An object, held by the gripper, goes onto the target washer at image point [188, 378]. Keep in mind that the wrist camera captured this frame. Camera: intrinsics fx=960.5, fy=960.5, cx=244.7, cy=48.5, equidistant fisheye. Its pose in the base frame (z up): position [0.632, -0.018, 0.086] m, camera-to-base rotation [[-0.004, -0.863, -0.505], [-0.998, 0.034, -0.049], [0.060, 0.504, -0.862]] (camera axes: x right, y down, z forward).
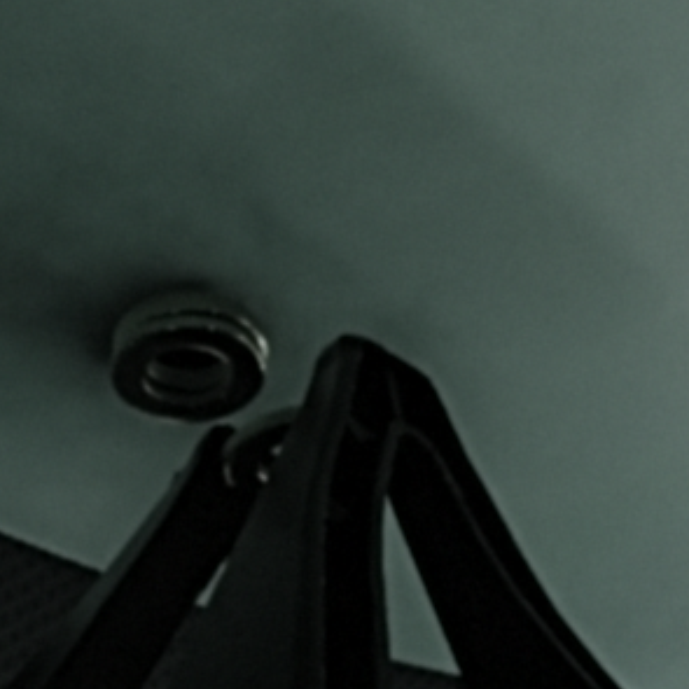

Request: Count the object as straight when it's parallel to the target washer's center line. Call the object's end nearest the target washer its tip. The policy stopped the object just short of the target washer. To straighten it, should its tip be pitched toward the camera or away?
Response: Its tip should be pitched away from the camera.
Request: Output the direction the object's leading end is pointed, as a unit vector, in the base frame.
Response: [0.07, 0.03, -1.00]
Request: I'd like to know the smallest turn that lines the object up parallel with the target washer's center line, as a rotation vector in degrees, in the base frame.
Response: [-2, 4, 0]
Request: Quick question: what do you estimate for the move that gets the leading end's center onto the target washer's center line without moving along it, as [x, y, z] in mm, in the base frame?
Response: [-1.6, 13.3, 0.0]
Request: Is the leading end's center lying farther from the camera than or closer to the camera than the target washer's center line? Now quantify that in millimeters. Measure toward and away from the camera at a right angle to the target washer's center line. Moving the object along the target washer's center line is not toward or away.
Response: closer, 1.1 mm
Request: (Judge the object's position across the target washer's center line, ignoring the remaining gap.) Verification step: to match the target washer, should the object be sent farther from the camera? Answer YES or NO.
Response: YES
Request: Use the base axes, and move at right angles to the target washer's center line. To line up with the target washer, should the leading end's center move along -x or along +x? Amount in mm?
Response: -x, 1.6 mm
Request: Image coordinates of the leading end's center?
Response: [305, 450]
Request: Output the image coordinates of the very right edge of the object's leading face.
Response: [389, 439]
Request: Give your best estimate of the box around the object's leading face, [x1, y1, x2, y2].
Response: [220, 402, 389, 491]
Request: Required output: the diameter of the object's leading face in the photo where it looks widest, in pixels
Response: 170 px
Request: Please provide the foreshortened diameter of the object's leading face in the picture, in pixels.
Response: 86 px
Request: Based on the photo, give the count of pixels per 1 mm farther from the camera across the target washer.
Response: 5.1
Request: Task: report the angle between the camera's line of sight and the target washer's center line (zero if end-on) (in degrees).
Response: 50 degrees
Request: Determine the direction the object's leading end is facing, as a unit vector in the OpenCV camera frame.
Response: [-0.09, -0.56, 0.82]
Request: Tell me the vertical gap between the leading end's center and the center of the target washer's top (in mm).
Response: 13.2 mm
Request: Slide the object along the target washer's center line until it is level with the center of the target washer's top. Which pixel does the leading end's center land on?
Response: [294, 365]
